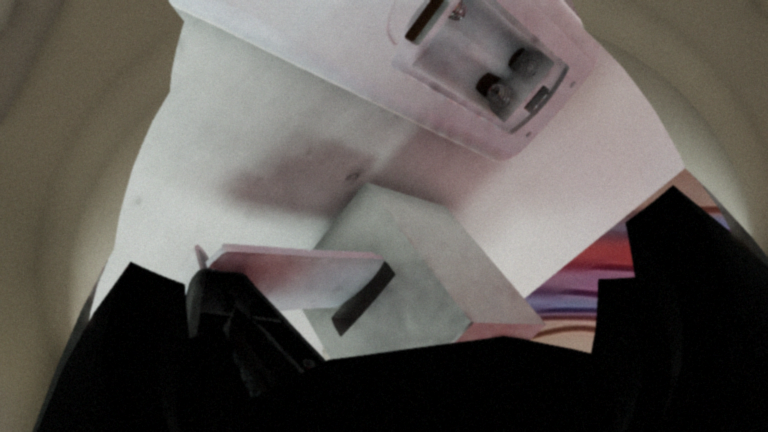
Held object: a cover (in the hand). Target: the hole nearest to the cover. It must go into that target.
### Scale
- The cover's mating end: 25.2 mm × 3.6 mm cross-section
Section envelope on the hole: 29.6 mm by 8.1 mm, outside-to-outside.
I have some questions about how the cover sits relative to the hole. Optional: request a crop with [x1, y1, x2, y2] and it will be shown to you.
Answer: [100, 102, 430, 432]
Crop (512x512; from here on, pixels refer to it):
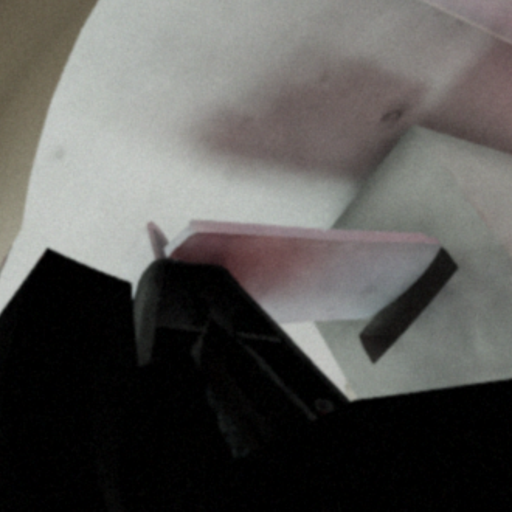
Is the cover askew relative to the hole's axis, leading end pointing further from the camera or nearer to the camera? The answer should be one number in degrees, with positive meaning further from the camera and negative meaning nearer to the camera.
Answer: -1
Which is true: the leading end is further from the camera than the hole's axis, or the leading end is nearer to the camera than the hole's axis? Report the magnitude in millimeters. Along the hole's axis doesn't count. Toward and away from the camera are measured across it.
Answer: 2.0 mm nearer
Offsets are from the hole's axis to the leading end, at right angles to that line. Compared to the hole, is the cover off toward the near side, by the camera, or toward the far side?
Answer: Toward the near side, 2.0 mm.
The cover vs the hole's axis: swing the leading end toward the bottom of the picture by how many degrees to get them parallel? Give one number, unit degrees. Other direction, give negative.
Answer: +4
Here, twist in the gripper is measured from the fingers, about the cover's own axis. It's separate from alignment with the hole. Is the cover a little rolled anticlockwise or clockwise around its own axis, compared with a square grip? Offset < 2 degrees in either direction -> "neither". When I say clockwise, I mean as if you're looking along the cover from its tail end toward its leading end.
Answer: Clockwise
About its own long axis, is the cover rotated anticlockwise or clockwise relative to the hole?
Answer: Clockwise
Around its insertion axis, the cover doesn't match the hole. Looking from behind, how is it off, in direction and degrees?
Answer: Clockwise by 6°
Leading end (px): (411, 278)
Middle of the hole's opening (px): (406, 304)
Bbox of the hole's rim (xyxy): [356, 240, 459, 366]
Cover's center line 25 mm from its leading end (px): (321, 277)
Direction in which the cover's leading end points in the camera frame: [0.63, 0.09, 0.77]
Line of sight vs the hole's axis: 40 degrees
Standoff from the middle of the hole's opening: 1.6 mm
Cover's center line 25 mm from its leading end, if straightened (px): (323, 269)
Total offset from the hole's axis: 5.7 mm
